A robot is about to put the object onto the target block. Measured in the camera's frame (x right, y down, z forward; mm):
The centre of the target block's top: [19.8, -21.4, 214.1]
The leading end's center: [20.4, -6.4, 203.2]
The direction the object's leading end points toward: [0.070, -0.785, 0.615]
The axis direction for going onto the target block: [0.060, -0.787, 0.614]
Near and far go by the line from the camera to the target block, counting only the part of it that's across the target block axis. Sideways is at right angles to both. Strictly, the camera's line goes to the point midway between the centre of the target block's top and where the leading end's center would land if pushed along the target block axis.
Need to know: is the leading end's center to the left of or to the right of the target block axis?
Right

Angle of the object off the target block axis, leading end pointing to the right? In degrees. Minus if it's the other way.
1

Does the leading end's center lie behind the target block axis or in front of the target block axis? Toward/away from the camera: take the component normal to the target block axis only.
Behind

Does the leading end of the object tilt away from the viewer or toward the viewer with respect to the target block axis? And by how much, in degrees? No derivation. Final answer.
0°
